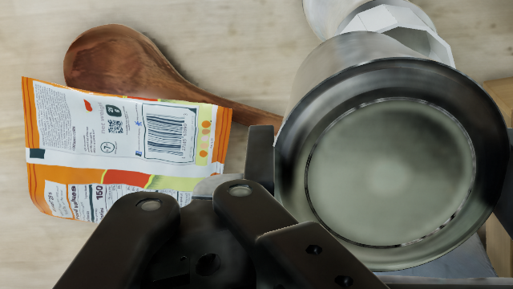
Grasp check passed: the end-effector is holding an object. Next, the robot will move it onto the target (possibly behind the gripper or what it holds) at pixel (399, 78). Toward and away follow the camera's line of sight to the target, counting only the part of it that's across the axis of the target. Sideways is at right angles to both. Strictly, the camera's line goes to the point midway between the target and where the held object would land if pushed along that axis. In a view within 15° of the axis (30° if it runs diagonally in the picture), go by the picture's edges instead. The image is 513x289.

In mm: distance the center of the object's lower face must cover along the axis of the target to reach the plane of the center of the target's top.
12.1 mm
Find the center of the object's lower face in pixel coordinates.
(356, 96)
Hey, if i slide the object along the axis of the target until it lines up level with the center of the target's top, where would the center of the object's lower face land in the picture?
(352, 85)
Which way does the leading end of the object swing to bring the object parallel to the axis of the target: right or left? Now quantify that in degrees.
right, 1°
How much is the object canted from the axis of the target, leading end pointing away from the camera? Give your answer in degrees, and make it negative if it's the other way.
-1
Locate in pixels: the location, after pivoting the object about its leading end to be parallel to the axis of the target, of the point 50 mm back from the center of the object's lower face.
(378, 157)
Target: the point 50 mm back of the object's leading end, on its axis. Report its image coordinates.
(382, 158)
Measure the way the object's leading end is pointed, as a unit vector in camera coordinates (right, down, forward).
[0.01, -0.43, 0.90]
